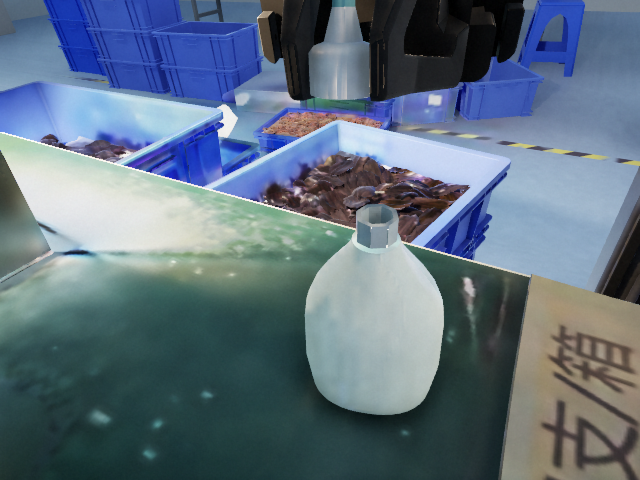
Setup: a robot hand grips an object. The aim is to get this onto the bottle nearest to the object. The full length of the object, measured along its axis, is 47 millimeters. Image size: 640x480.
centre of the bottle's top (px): (377, 214)
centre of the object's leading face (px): (343, 94)
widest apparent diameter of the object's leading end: 68 px
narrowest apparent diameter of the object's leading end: 12 px
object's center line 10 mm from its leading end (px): (343, 49)
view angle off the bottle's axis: 57°
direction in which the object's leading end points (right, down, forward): [0.02, 0.87, 0.49]
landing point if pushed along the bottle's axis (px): (344, 211)
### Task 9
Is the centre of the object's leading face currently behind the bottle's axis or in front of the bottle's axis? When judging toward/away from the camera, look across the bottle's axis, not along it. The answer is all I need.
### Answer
behind
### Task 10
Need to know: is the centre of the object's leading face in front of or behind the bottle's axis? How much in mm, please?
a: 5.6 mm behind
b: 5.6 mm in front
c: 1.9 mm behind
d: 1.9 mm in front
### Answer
c
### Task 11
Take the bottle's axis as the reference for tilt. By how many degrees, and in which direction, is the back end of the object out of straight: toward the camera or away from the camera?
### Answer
8°, away from the camera
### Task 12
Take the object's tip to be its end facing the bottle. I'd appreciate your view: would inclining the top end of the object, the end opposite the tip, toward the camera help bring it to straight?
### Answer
Yes
